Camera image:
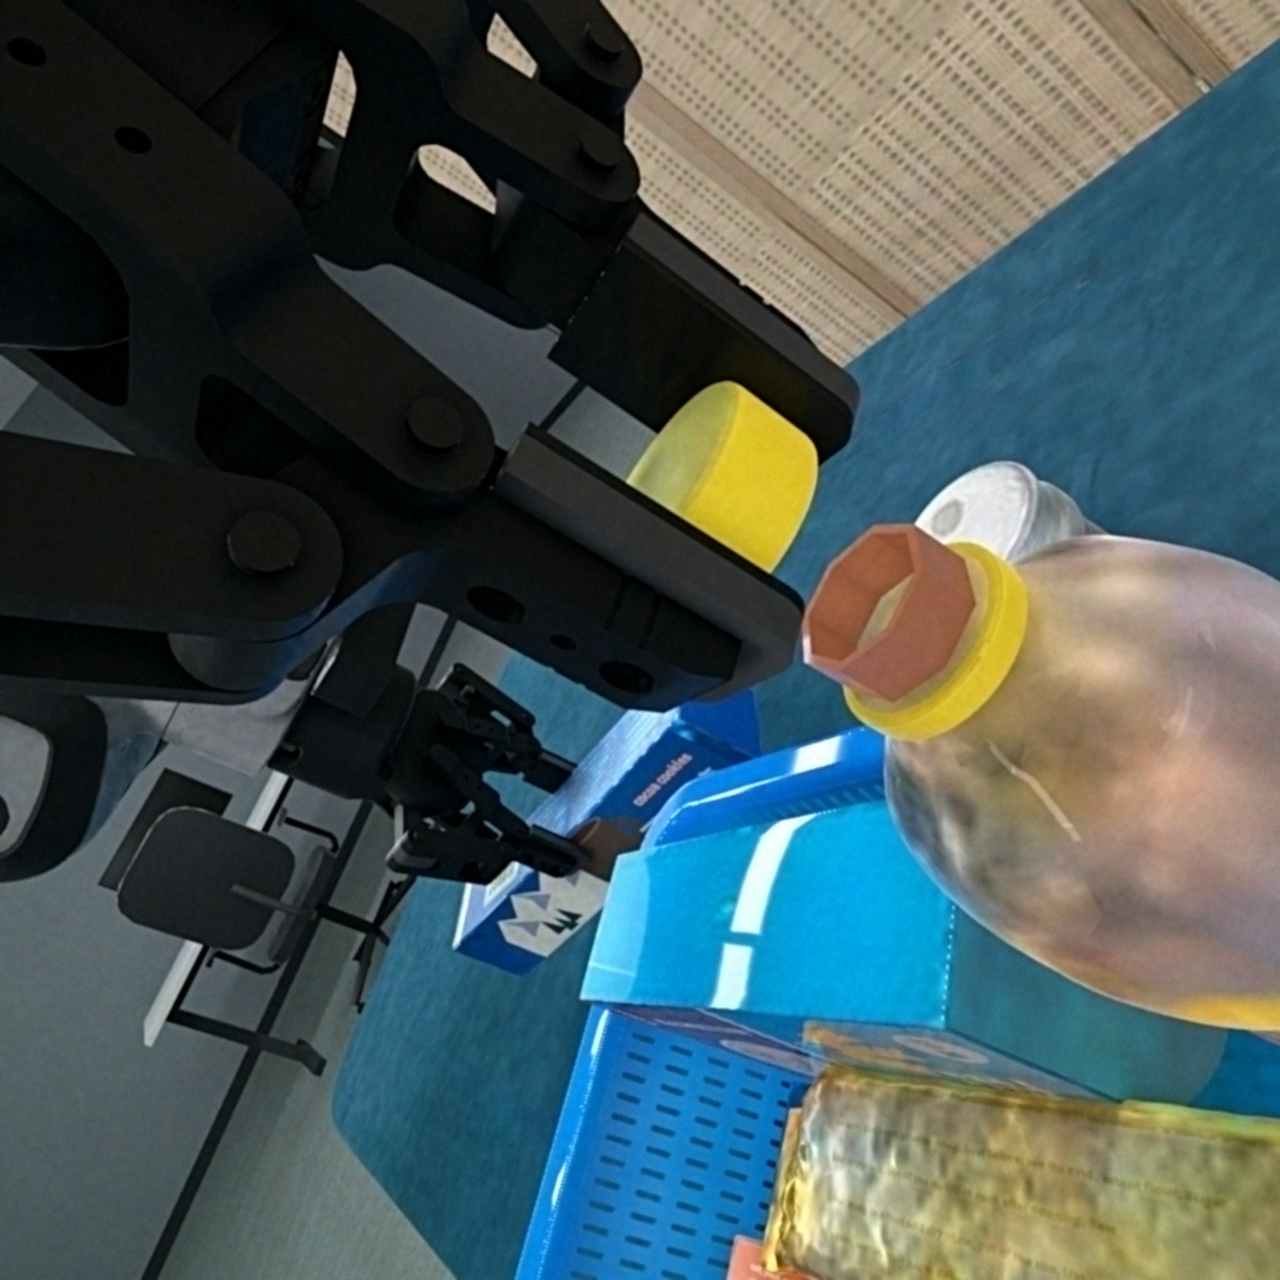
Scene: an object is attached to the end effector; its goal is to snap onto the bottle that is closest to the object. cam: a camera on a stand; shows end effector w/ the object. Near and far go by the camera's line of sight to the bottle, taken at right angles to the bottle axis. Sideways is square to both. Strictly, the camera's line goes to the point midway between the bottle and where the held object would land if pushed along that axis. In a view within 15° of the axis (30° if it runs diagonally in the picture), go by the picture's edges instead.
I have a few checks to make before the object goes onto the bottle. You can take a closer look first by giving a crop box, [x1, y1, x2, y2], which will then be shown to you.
[550, 390, 960, 800]
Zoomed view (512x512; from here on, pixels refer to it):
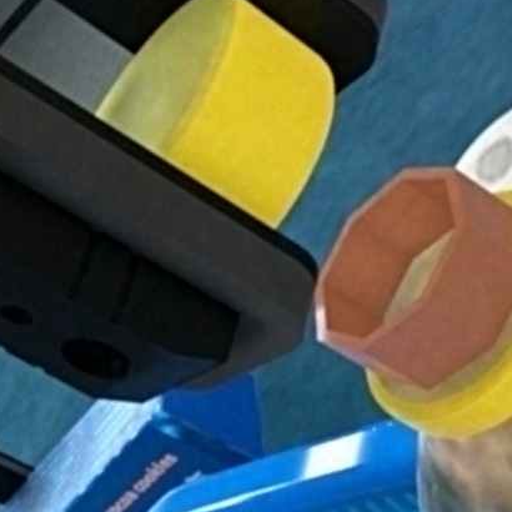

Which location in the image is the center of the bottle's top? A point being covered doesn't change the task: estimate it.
(383, 255)

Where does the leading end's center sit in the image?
(241, 182)

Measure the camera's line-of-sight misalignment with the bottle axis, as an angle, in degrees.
60°

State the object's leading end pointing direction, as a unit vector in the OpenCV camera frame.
[0.81, 0.48, 0.34]

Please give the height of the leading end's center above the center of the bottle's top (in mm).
20.1 mm

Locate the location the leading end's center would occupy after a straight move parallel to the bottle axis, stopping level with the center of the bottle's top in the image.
(384, 273)

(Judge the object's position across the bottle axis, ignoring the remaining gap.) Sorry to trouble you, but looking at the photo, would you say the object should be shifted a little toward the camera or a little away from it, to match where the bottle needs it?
away

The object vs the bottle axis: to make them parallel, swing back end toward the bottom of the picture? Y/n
yes

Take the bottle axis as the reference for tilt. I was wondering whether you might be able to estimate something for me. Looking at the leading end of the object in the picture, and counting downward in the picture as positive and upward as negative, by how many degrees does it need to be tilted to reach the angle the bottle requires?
-2°
